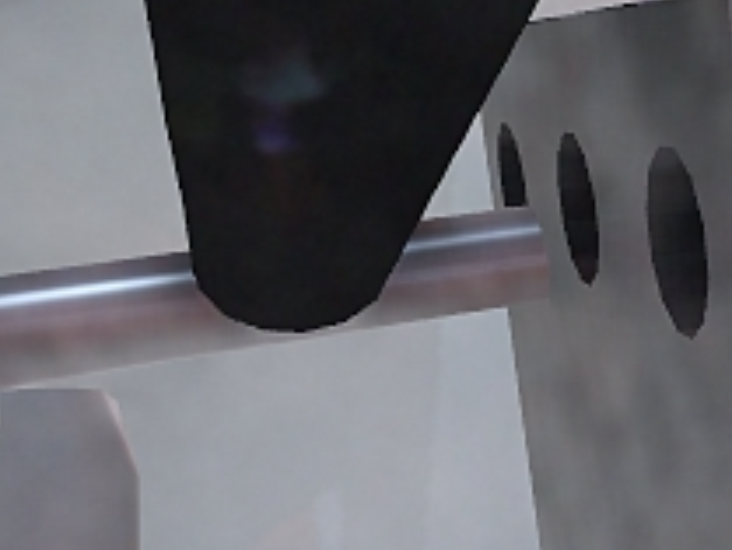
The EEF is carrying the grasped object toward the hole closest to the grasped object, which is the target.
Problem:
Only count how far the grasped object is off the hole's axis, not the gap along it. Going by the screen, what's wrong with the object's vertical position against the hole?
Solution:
It's low
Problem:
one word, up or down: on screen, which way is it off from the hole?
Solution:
down
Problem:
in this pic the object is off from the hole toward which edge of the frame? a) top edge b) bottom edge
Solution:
b
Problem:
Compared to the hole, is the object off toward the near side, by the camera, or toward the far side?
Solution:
Toward the near side, 6.8 mm.
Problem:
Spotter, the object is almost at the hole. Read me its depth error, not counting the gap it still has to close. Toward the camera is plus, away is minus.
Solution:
+6.8 mm
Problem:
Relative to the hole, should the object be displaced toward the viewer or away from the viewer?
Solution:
Away from the viewer
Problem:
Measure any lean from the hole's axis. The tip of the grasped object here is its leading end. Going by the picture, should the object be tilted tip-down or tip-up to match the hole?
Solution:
tip-down
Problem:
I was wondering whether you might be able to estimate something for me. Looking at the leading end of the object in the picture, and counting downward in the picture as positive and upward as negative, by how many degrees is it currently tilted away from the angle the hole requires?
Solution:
-2°
